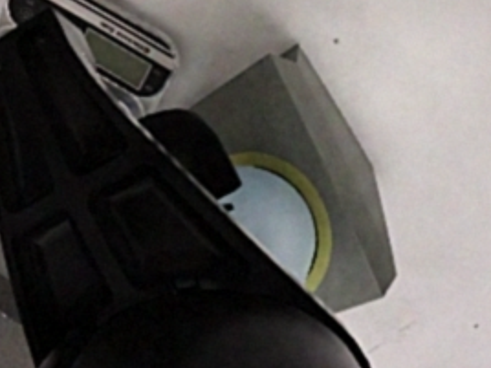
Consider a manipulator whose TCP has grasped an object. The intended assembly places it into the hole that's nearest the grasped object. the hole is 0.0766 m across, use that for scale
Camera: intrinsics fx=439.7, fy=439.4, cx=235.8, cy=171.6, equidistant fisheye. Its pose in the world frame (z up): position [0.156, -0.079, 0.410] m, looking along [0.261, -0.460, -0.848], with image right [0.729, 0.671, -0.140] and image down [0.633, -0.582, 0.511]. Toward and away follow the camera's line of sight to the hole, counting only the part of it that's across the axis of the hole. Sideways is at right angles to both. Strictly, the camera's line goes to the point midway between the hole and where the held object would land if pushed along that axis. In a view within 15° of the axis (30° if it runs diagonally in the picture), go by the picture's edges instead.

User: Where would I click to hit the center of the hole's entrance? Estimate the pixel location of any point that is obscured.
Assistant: (251, 235)
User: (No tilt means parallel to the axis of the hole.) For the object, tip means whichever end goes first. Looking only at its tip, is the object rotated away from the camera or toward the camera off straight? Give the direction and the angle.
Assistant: Away from the camera, 19°
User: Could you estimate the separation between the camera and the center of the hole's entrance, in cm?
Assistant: 23.8 cm
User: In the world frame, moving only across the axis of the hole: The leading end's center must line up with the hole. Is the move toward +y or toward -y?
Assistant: -y
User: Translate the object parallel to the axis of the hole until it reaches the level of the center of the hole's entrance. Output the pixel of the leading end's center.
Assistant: (256, 232)
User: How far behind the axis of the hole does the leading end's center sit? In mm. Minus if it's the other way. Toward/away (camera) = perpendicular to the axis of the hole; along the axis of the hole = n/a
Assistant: -3.6
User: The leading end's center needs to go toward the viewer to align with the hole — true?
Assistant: no
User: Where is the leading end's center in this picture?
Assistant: (239, 239)
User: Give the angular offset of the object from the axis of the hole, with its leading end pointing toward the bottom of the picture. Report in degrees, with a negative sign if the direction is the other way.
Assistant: -12
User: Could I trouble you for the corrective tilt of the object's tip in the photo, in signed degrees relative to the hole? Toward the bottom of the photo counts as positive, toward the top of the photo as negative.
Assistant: +12°
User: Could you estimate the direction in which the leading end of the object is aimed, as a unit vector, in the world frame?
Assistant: [0.28, -0.27, -0.92]
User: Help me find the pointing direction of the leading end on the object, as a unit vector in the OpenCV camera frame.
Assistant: [0.15, -0.14, 0.98]
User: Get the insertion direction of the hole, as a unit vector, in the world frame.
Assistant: [0.54, 0.00, -0.84]
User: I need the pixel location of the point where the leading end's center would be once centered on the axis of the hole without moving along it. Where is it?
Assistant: (234, 242)
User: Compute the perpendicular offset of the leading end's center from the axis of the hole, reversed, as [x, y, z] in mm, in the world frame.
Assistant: [-0.2, -3.6, -0.2]
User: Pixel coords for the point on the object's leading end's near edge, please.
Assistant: (306, 204)
